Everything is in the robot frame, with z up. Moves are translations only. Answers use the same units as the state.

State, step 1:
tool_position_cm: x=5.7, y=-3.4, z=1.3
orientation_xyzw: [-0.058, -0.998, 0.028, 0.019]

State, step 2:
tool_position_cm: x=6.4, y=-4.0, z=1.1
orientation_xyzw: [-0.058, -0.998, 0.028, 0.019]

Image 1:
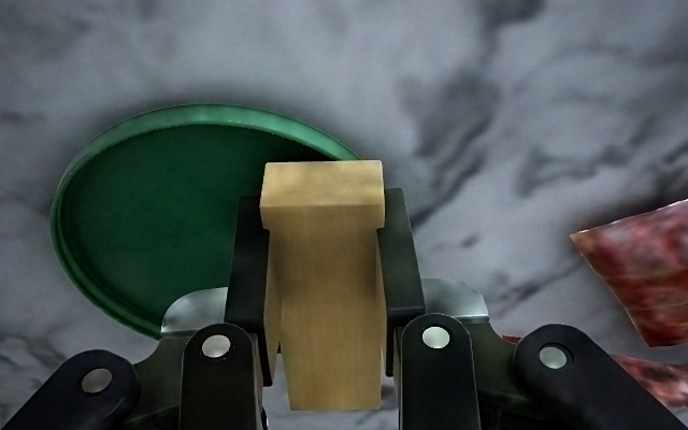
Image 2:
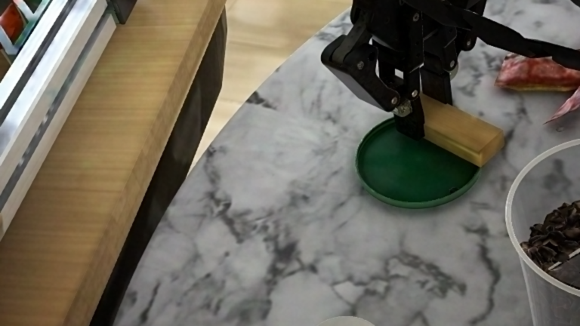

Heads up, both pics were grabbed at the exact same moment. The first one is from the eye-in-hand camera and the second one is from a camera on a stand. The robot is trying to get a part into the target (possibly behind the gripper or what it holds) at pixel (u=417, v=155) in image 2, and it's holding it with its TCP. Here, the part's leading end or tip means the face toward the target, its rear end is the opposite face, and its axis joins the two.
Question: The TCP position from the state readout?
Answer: x=6.4, y=-4.0, z=1.1
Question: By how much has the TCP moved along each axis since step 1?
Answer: x=0.7, y=-0.6, z=-0.2
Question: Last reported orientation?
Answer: [-0.058, -0.998, 0.028, 0.019]
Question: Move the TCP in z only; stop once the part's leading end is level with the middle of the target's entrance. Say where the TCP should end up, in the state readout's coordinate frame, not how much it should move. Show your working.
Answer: Now at x=6.4, y=-4.0, z=1.1
Move by x=0.0, y=0.0, z=-0.3
x: 6.4 + 0.0 = 6.4
y: -4.0 + 0.0 = -4.0
z: 1.1 - 0.3 = 0.8
Final answer: x=6.4, y=-4.0, z=0.8
